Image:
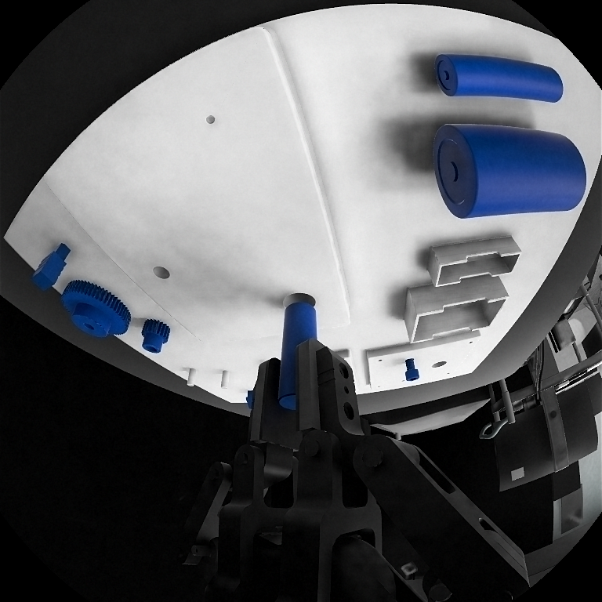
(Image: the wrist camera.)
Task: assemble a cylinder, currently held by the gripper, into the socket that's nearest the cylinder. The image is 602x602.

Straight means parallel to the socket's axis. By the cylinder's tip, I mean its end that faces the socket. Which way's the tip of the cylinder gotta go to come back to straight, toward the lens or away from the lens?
Toward
